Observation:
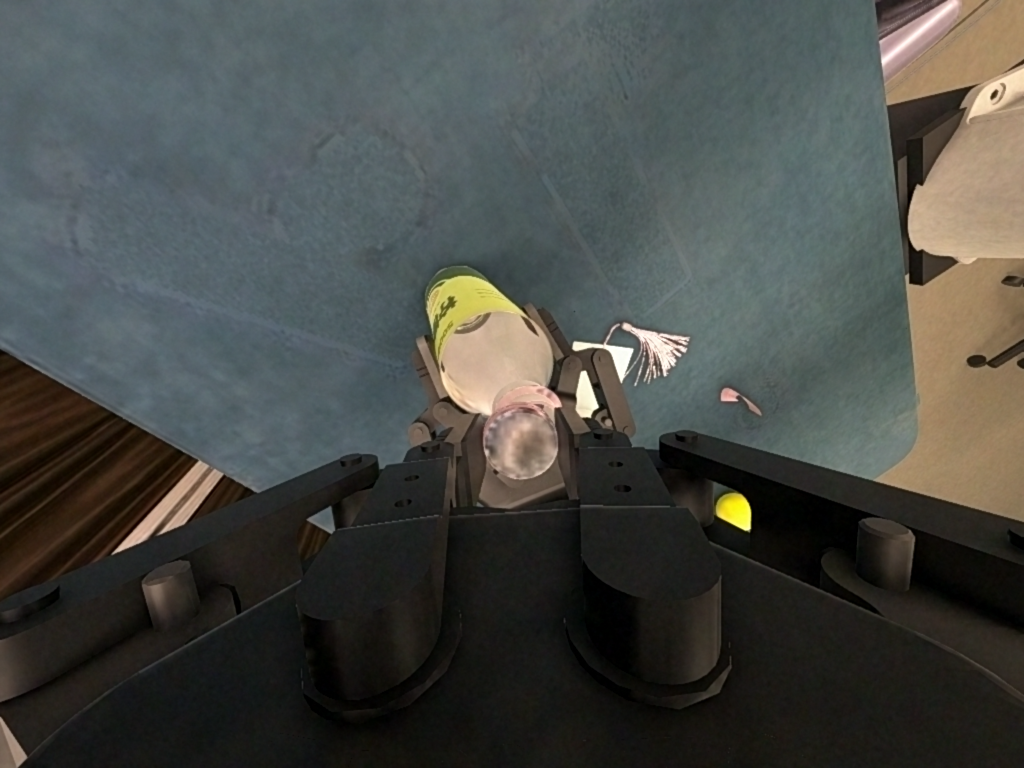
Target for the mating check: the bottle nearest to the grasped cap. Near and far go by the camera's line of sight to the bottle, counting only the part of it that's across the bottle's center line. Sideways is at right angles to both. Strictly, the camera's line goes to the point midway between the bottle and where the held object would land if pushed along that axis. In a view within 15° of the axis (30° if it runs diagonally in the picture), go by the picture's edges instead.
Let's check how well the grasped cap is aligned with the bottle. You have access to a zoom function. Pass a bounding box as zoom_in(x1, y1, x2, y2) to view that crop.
zoom_in(450, 360, 600, 510)
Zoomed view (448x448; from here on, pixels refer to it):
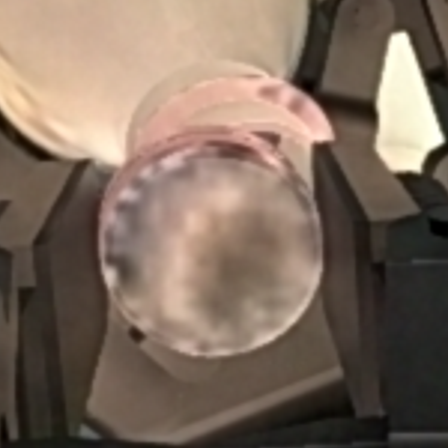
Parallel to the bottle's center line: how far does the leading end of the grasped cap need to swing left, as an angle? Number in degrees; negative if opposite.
+6
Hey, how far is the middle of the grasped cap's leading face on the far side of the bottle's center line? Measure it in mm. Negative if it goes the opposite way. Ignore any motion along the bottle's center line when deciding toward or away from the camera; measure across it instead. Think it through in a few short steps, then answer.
Leading end at (208, 230), bottle at (247, 202)
Gap along the axis ≈ 6.3 mm
Pushed straight on, it lands at (197, 204)
Its miss has a component of 18.5 px towards the camera
Scale that way ≈ 6.07 px/mm
Offset = 18.5 / 6.07 = 3.0 mm
So: -3.0
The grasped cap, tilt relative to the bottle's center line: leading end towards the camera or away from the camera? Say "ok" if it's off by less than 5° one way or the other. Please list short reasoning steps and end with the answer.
Leading end at (208, 230)
10 mm back along its center line: (207, 257)
If it were straight, that would be at (226, 276)
The difference has a component of 22.0 px towards the camera
At about 6.61 px/mm, that's 22.0 / 6.61 = 3.3 mm
Its back end leans asin(3.3 / 10) = 19° that way, so its leading end points away from the camera
So: Away
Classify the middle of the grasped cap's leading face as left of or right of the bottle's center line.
Left
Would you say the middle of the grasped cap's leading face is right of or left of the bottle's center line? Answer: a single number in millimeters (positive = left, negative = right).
+6.3
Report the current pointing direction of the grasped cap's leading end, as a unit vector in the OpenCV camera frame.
[0.02, -0.17, 0.98]
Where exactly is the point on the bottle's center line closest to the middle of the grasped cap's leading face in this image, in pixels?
(260, 227)
